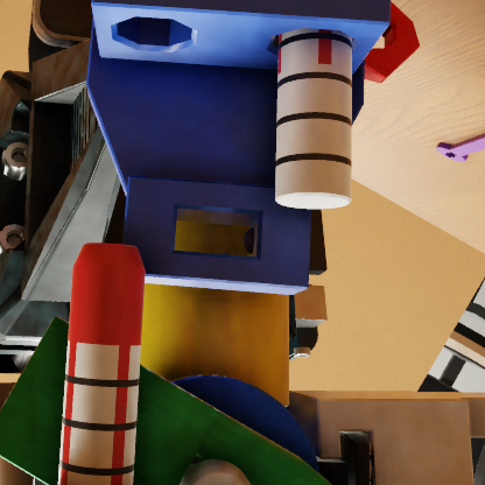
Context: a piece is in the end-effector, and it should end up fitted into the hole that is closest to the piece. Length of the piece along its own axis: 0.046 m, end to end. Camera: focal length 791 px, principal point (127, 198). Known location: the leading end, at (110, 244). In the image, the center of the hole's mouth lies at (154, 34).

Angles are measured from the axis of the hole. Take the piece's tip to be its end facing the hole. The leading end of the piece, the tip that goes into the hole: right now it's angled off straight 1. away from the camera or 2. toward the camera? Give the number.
2

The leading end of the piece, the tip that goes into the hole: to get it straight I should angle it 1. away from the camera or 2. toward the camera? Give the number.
1

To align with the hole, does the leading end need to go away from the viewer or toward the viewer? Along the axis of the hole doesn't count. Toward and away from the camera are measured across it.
Toward

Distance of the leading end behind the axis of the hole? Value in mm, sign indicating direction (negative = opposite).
3

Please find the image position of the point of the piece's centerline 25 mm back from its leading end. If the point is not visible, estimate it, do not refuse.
(97, 451)

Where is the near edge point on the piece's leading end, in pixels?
(110, 242)

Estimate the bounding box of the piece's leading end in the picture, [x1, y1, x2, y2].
[79, 242, 141, 247]

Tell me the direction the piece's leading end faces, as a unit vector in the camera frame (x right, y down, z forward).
[0.06, -0.99, 0.12]

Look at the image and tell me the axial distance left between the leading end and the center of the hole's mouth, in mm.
27 mm

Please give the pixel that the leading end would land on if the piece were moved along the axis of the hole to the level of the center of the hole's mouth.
(125, 41)

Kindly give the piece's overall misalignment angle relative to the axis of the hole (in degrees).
3.9°
